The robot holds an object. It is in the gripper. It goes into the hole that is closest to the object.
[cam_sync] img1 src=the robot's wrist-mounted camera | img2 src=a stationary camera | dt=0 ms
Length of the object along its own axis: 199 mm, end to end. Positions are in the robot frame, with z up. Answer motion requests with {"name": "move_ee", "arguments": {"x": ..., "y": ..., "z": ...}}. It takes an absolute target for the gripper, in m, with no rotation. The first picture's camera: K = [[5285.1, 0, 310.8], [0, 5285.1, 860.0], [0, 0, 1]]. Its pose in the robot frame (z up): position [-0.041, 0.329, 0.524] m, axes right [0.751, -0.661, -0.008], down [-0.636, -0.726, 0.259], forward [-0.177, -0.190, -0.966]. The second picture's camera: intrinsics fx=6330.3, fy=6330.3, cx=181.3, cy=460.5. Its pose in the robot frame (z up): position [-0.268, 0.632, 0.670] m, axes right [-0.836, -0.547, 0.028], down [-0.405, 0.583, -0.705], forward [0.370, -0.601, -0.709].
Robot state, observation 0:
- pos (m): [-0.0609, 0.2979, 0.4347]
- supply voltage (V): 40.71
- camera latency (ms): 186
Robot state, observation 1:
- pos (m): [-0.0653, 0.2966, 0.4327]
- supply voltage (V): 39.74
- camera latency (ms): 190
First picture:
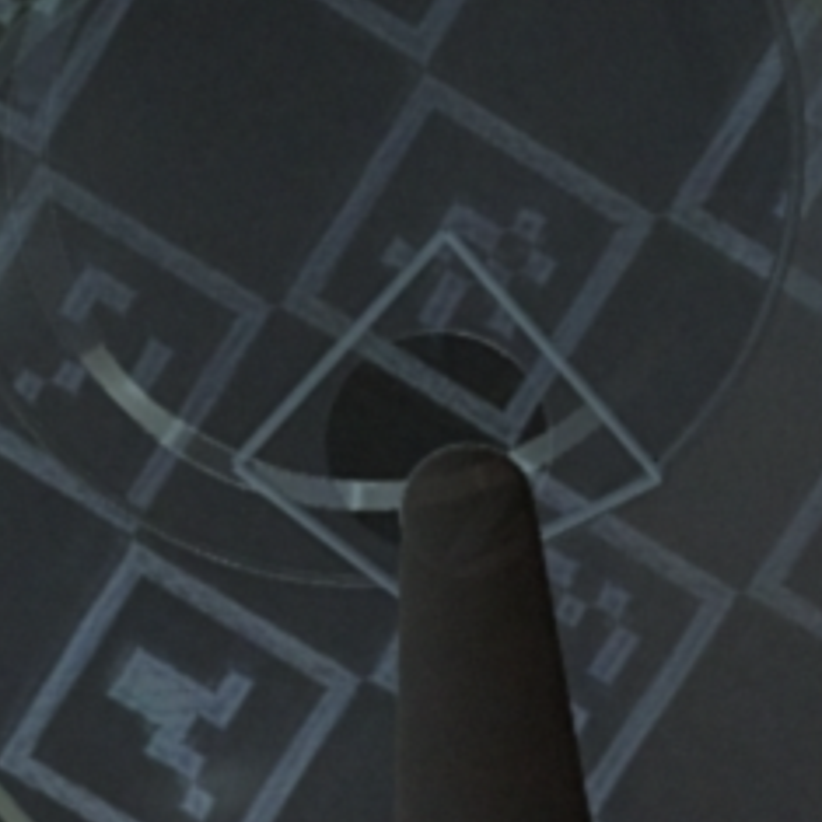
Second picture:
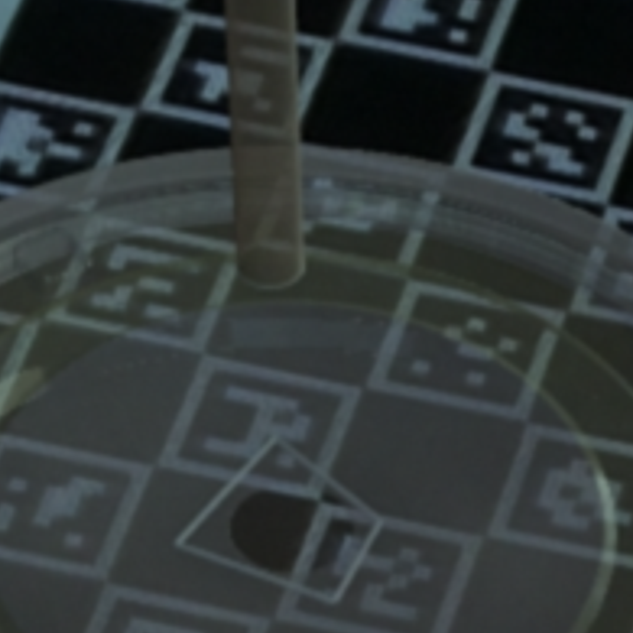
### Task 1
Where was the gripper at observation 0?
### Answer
[-0.0609, 0.2979, 0.4347]
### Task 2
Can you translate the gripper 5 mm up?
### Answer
{"name": "move_ee", "arguments": {"x": -0.0653, "y": 0.2966, "z": 0.4377}}
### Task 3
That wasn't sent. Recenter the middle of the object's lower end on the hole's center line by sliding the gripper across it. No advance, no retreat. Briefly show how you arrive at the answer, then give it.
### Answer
Now at [-0.0653, 0.2966, 0.4327]
Move by [-0.0011, -0.0016, 0.0000]
x: -0.0653 - 0.0011 = -0.0664
y: 0.2966 - 0.0016 = 0.2950
z: 0.4327 + 0.0000 = 0.4327
=> {"name": "move_ee", "arguments": {"x": -0.0664, "y": 0.2950, "z": 0.4327}}
